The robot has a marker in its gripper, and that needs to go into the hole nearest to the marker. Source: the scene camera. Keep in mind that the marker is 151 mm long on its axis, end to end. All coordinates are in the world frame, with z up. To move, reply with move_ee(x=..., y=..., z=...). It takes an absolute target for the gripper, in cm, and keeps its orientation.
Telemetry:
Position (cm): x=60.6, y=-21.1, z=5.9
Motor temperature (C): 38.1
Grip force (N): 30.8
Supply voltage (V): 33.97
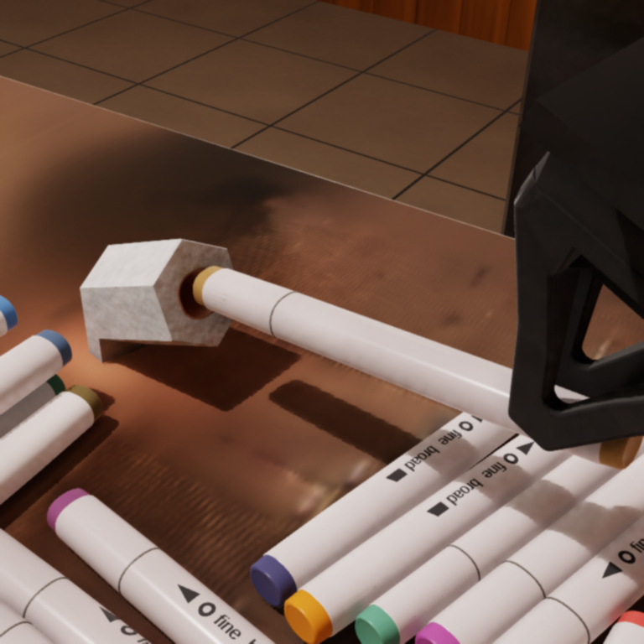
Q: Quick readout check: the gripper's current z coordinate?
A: 5.9
